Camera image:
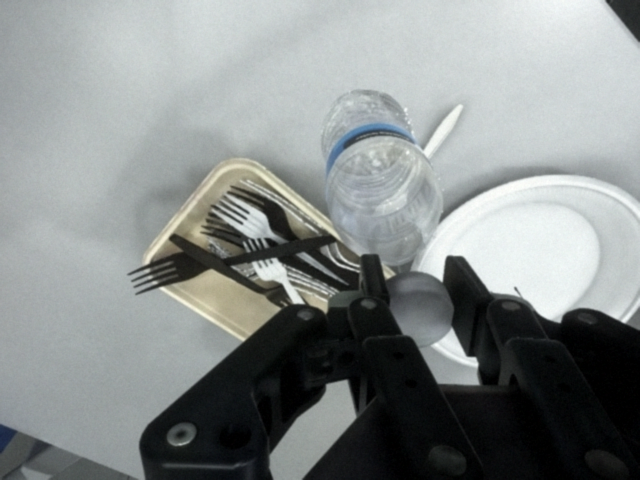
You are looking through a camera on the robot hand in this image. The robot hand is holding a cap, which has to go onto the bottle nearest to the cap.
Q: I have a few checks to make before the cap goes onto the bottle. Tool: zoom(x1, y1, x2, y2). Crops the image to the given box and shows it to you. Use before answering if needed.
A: zoom(330, 210, 480, 360)
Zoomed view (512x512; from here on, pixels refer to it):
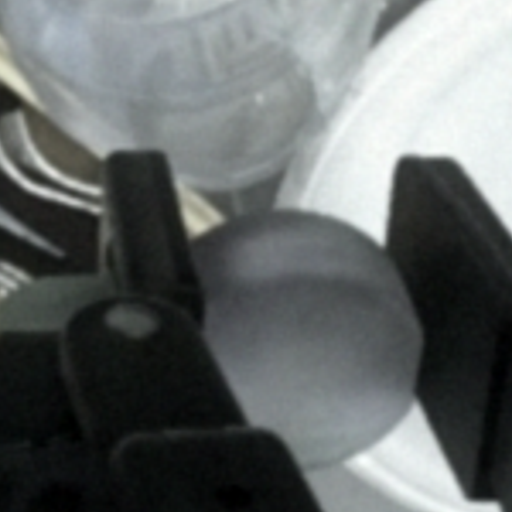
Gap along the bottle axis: 25.7 mm
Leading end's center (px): [271, 309]
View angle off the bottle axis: 33°
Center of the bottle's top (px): [231, 147]
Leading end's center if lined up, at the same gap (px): [265, 267]
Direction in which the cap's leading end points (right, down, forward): [0.00, -0.51, 0.86]
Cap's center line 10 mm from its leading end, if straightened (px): [287, 367]

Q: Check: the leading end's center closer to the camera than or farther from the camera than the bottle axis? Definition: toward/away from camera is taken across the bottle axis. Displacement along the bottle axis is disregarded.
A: Farther

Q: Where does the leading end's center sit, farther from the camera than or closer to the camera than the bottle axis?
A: Farther
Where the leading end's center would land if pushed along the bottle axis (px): [237, 186]
